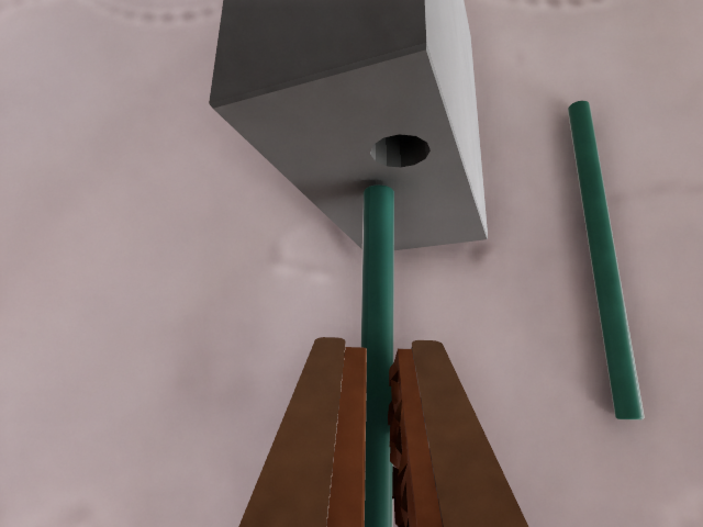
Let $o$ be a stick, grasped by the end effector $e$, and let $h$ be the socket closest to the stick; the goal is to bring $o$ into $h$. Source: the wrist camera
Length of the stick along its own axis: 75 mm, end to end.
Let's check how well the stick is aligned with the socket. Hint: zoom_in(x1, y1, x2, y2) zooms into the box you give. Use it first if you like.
zoom_in(300, 40, 610, 350)
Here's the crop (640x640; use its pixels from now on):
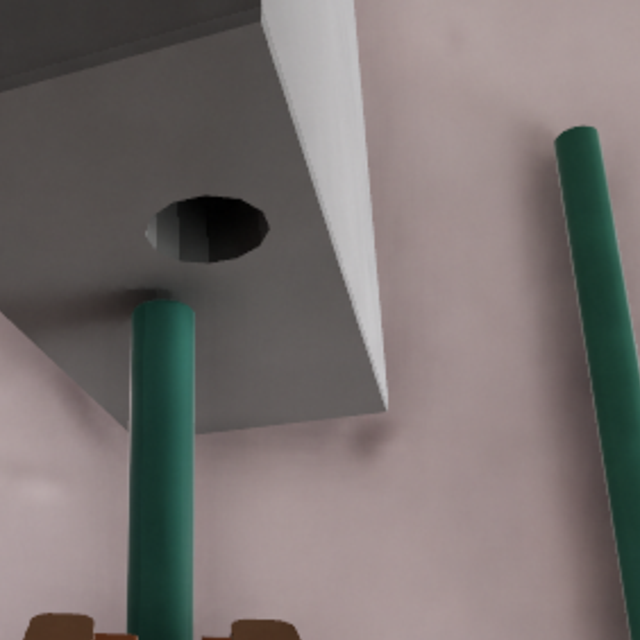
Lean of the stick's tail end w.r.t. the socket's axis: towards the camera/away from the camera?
Away
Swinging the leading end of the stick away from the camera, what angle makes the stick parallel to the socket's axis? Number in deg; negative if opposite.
+6
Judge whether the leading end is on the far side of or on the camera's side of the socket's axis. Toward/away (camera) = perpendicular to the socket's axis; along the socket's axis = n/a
Far side
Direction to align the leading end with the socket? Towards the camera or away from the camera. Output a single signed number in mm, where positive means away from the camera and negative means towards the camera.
-9.4
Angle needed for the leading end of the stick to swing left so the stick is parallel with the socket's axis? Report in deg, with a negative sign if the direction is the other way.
+1
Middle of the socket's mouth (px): (207, 231)
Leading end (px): (163, 309)
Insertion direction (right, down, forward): [0.02, -0.95, 0.32]
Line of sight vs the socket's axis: 58°
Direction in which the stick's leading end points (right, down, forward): [0.02, -0.98, 0.22]
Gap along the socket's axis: 1.1 mm
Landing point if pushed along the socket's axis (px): (163, 297)
